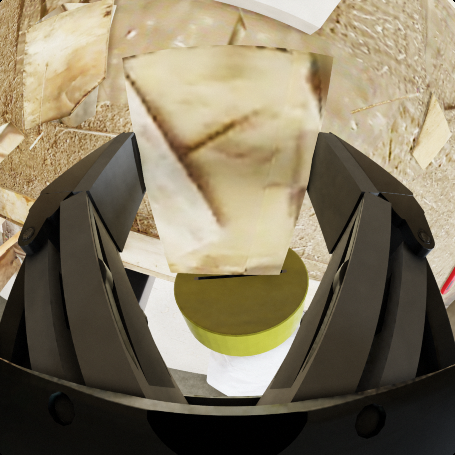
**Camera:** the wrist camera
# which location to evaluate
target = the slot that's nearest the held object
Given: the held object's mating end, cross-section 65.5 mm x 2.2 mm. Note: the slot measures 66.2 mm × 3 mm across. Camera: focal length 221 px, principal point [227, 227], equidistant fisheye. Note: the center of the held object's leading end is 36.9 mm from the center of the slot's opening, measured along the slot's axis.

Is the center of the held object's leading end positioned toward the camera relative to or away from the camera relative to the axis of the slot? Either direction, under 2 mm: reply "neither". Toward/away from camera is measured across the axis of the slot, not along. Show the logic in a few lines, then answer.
Leading end at [225, 273], slot at [240, 275]
Gap along the axis ≈ 36.9 mm
Pushed straight in, it lands at [232, 311]
Its miss has a component of 34.0 px toward the camera
Scale that way ≈ 1.06 px/mm
Offset = 34.0 / 1.06 = 32.1 mm
Final answer: toward

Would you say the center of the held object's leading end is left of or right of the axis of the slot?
left

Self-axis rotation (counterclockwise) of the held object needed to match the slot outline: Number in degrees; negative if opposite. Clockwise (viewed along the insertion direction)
-1
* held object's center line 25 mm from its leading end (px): [225, 237]
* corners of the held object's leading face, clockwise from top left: [171, 270], [278, 272], [279, 274], [171, 273]
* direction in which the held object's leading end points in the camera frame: [-0.02, 0.83, 0.56]
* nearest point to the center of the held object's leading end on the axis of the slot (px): [235, 237]
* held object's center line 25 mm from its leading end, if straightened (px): [218, 237]
